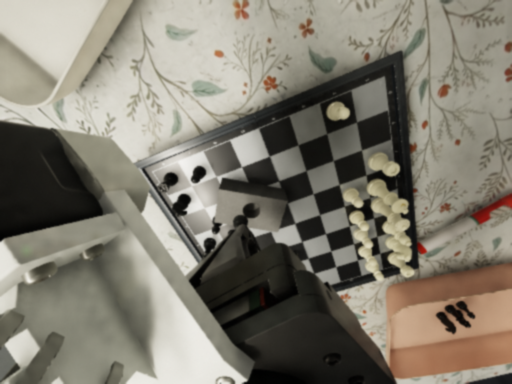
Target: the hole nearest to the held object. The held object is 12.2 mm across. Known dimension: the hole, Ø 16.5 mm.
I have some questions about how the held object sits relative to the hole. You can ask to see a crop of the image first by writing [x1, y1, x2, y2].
[200, 160, 300, 260]
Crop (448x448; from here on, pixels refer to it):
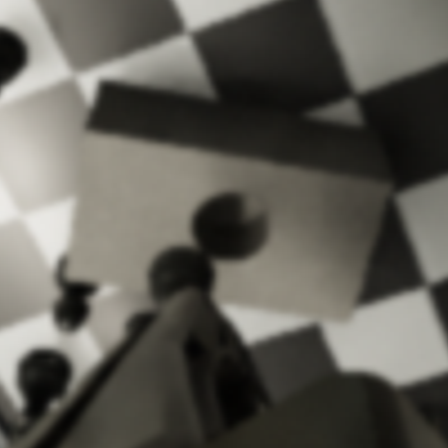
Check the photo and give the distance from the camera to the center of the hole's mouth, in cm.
20.1 cm
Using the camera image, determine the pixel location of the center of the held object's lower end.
[182, 272]
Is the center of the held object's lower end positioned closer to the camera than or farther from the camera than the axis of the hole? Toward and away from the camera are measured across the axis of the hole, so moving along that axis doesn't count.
closer
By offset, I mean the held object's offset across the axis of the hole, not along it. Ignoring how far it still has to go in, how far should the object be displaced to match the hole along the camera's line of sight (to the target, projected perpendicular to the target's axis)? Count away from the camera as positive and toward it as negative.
+3.4 mm
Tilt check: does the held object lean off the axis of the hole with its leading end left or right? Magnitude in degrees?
Can't tell exactly from this view: probably between 10° left and 24° right. I'd look again from closer, or from another side.
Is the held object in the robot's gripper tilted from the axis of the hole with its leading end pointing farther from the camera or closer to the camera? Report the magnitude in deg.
Can't tell exactly from this view: somewhere between 8° closer and 27° farther. A closer look or another angle would help.
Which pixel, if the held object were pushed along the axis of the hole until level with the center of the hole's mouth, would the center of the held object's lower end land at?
[186, 212]
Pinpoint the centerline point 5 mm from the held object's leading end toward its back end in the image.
[181, 287]
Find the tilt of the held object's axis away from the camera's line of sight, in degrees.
33
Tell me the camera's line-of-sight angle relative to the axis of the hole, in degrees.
31
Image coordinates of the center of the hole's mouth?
[230, 227]
